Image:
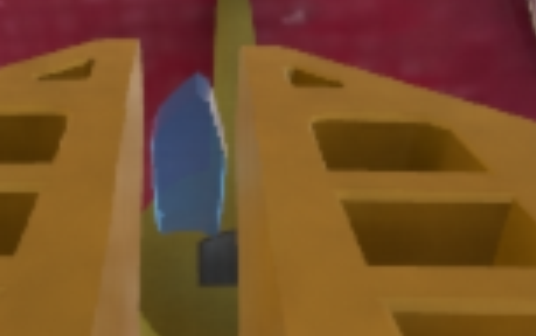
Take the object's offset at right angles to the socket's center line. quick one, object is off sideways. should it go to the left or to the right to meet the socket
to the right

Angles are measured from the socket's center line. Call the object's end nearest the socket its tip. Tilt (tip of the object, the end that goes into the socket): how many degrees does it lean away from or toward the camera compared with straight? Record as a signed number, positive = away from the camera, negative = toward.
18°

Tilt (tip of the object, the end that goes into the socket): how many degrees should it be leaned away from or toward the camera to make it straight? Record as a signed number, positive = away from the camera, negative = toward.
-18°

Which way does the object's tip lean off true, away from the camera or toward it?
Away
